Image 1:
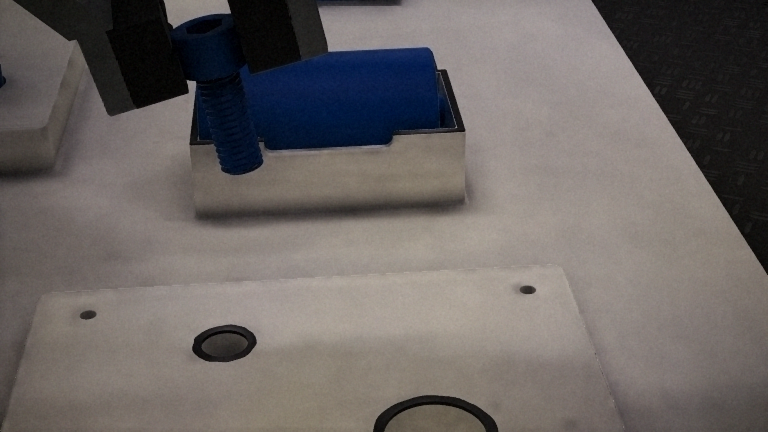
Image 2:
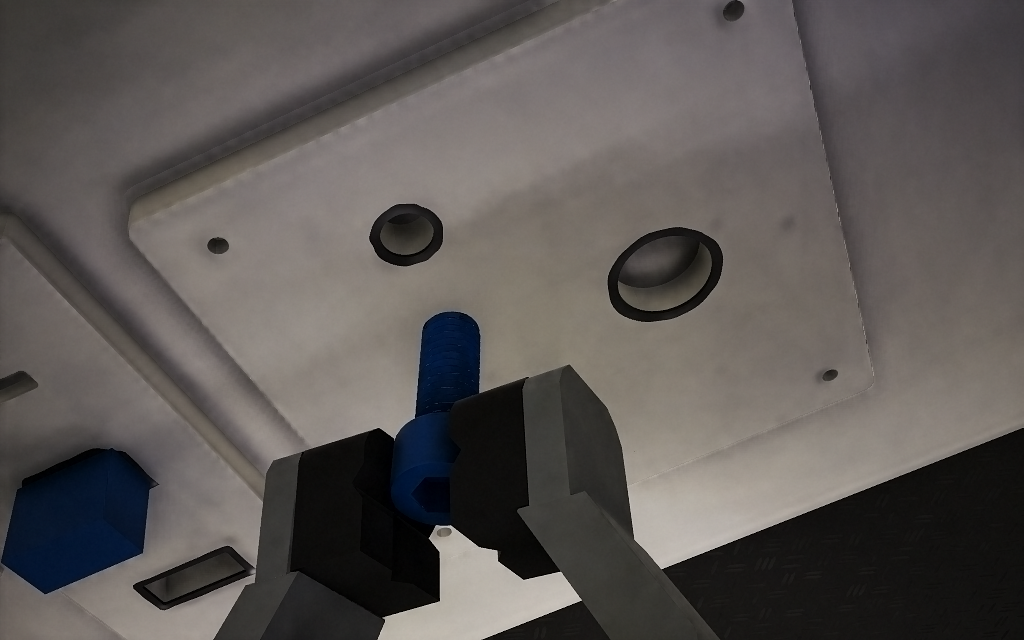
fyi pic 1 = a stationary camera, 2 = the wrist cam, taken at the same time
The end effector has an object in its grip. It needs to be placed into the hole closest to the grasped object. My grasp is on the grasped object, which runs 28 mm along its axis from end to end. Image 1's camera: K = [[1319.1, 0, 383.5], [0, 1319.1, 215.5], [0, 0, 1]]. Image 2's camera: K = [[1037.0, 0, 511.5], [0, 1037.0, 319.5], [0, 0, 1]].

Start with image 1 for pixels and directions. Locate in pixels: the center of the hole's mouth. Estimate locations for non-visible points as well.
(224, 343)

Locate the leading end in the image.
(242, 166)

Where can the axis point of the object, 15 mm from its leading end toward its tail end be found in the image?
(222, 93)

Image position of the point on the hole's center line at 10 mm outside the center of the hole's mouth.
(220, 299)

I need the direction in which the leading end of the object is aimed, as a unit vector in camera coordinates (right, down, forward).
[0.20, 0.87, 0.46]

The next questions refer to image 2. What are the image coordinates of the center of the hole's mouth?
(407, 235)

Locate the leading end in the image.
(451, 332)

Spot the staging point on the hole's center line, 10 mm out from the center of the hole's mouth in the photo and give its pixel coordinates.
(413, 271)

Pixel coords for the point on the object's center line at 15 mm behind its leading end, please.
(447, 413)

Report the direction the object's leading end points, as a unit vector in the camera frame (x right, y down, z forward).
[-0.01, -0.69, 0.73]

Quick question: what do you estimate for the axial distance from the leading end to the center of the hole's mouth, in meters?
0.035

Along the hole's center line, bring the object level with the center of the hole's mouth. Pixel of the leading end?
(421, 192)

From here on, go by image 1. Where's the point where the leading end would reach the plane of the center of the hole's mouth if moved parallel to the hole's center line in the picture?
(254, 322)

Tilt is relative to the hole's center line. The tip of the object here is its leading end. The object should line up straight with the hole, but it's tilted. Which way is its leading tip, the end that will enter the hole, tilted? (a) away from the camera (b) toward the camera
b

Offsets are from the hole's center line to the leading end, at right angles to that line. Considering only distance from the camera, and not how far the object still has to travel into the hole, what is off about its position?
It is too far from the camera

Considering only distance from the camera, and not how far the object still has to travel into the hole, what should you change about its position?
Move it closer to the camera

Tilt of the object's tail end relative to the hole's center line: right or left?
Left
